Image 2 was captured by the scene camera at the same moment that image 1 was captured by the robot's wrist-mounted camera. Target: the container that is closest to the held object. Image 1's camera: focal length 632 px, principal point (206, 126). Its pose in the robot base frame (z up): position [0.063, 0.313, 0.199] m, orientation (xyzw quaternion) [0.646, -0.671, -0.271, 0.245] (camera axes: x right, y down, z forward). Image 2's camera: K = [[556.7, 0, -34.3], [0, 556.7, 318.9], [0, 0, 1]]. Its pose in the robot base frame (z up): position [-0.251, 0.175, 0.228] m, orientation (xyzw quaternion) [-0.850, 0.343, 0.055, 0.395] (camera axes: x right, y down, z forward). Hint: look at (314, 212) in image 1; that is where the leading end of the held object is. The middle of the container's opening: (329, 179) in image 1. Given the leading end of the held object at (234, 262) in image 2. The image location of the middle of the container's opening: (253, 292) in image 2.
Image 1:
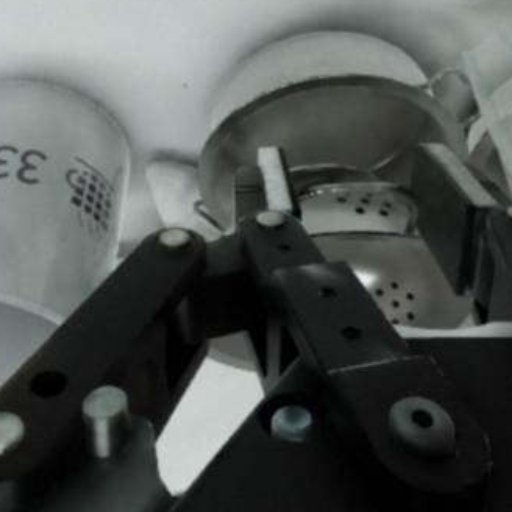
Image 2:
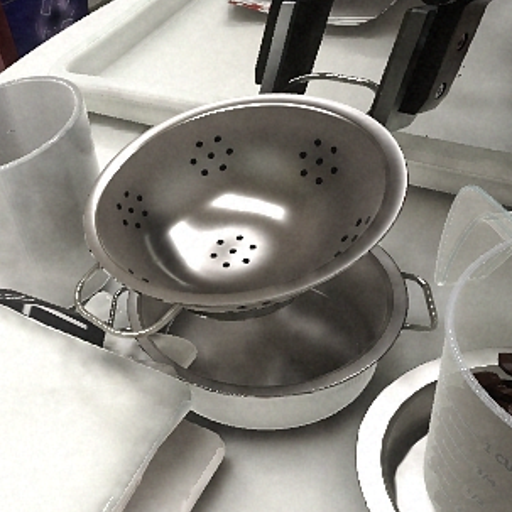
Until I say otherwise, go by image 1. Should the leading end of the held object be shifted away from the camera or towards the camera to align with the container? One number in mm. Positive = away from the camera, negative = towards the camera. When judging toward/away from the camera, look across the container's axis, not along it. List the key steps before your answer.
Image 1: leading end at (314, 212), container at (329, 179)
Image 2: leading end at (234, 262), container at (253, 292)
Let g be the gap along the axis, d the offset away from image 1's camera, and s the offset to the right in image 1
s ≈ -7.2 mm
In image 1 it looks 10.9 mm out along the axis: 0.75 g + 0.67 d + 0.01 s = 10.9
In image 2 it looks 12.1 mm out along the axis: 0.67 g - 0.66 d - 0.34 s = 12.1
Solving: g = 14.5 mm, d = 0.1 mm
Answer: -0.1

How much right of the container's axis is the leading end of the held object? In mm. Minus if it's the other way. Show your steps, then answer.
Leading end at (314, 212), container at (329, 179)
Gap along the axis ≈ 14.6 mm
Pushed straight in, it lands at (310, 182)
Its miss has a component of 19.3 px left
Scale that way ≈ 2.68 px/mm
Offset = 19.3 / 2.68 = 7.2 mm
Answer: -7.2

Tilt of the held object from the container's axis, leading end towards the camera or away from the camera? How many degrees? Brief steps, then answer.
Leading end at (314, 212)
10 mm back along its center line: (318, 236)
If it were straight, that would be at (317, 234)
The difference has a component of 1.7 px away from the camera
At about 1.75 px/mm, that's 1.7 / 1.75 = 1.0 mm
Its rear end leans asin(1.0 / 10) = 6° that way, so its leading end points towards the camera
Answer: Towards, 6 degrees
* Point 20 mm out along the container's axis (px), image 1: (336, 221)
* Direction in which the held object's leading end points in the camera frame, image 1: [0.00, -0.75, 0.66]
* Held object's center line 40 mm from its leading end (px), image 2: (224, 189)
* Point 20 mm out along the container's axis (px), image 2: (252, 257)
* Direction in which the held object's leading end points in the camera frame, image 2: [0.43, 0.56, 0.71]
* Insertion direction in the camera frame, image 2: [0.36, 0.63, 0.68]
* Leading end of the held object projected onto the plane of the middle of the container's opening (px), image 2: (235, 287)
